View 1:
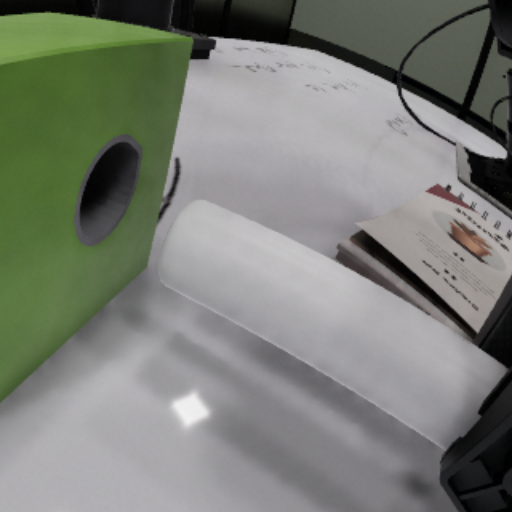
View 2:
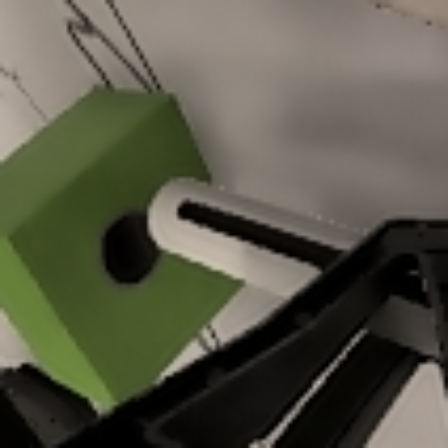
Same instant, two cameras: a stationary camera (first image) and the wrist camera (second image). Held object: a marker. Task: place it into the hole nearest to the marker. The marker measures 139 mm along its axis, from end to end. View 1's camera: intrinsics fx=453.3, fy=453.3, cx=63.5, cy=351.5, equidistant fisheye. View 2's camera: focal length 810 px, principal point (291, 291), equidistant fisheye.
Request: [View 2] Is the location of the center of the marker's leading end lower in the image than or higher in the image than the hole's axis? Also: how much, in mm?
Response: 10.3 mm higher
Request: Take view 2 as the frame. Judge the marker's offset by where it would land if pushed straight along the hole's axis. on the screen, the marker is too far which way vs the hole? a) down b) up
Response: b
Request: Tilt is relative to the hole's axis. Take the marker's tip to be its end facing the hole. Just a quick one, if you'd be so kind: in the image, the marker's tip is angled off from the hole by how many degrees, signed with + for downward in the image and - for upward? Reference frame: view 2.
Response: -4°
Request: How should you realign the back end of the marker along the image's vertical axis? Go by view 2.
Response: Tilt it up
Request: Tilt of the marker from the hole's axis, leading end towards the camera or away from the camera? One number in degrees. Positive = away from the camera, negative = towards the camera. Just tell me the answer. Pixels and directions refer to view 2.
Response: -1
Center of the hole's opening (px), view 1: (111, 189)
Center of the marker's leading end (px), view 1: (178, 240)
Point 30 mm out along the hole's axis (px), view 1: (279, 266)
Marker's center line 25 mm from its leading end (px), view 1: (306, 303)
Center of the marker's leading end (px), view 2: (174, 212)
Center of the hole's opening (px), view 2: (131, 248)
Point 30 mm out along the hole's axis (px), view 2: (219, 273)
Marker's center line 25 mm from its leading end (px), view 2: (252, 240)
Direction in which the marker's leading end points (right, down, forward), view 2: [-0.74, -0.29, 0.60]
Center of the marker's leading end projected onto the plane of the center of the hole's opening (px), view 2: (142, 205)
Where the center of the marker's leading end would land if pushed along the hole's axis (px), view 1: (124, 215)
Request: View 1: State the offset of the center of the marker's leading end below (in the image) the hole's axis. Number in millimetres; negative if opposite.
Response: 3.4
